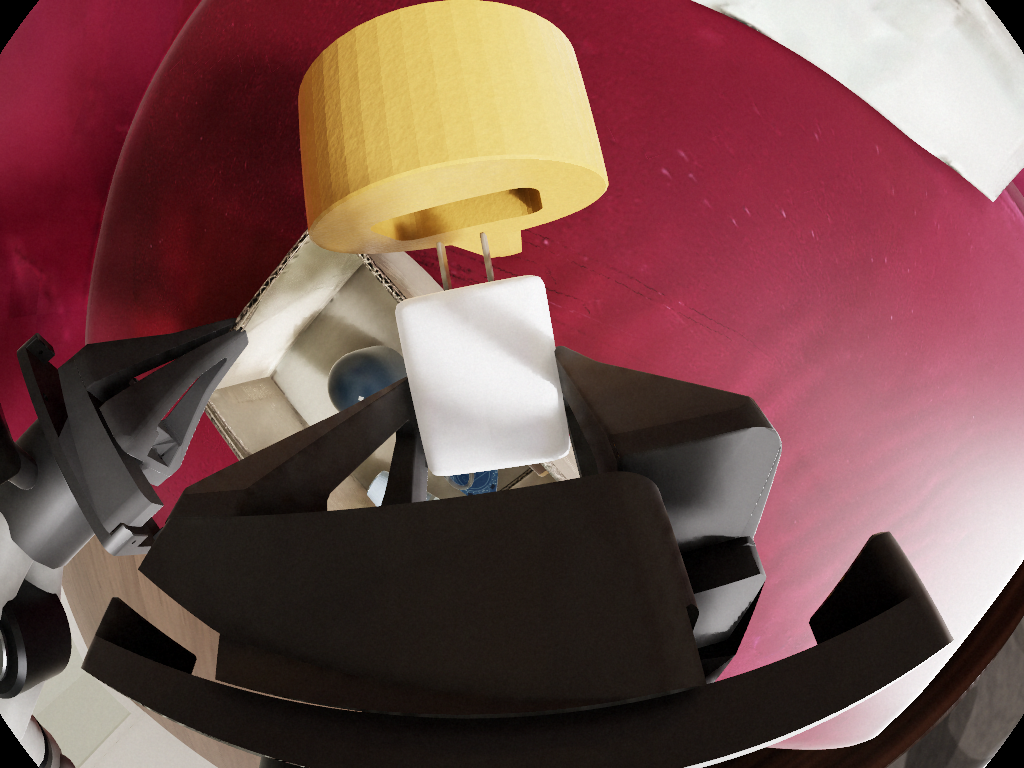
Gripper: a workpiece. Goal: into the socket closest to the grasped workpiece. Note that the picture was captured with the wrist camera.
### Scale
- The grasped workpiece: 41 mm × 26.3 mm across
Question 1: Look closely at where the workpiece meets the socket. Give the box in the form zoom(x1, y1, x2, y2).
zoom(220, 160, 610, 550)
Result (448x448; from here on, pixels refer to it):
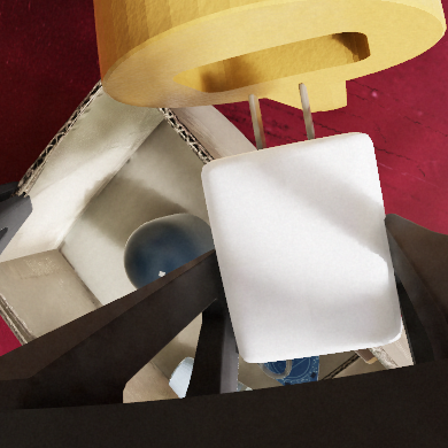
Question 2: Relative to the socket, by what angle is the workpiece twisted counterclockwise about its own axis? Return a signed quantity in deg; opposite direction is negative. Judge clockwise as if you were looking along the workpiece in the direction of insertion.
-4
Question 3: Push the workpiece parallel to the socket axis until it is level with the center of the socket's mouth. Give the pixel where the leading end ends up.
(273, 67)
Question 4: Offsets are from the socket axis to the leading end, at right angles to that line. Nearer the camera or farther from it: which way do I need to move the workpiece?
Nearer the camera.
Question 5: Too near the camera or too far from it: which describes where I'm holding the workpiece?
Too far from it.
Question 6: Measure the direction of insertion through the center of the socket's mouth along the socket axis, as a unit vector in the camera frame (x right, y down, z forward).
[-0.18, -0.97, -0.16]
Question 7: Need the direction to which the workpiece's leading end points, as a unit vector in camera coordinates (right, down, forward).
[-0.17, -0.97, -0.16]
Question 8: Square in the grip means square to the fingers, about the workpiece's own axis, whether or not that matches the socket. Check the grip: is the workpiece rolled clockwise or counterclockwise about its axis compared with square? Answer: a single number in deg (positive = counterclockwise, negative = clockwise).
-1
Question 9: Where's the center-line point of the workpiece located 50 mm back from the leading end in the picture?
(313, 285)
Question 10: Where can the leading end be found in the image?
(277, 89)
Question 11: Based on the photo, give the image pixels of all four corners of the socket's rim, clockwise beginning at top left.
(162, 77), (365, 27), (371, 59), (211, 95)
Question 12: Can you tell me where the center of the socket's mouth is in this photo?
(275, 64)
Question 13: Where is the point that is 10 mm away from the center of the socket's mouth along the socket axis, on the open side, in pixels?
(282, 103)
